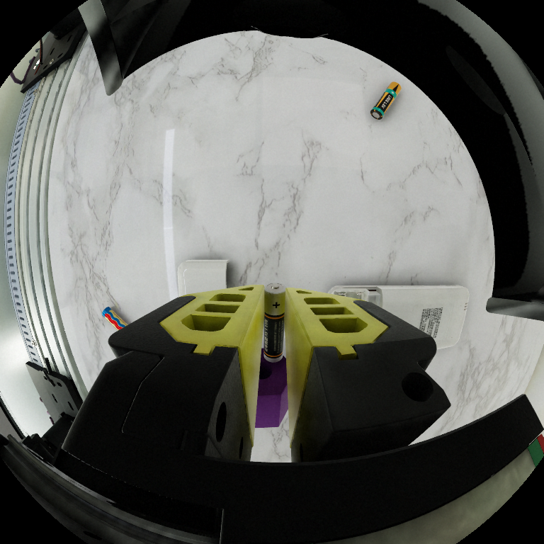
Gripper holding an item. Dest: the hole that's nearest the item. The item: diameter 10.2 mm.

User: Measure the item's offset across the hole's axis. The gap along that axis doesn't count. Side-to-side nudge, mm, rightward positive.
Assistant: -6 mm

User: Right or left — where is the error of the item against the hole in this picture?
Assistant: Right

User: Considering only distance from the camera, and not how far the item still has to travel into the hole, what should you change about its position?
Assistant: Move it closer to the camera

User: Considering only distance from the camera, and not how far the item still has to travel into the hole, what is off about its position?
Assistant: It is too far from the camera

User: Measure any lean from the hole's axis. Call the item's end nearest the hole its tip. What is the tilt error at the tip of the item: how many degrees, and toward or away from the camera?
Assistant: 5° toward the camera
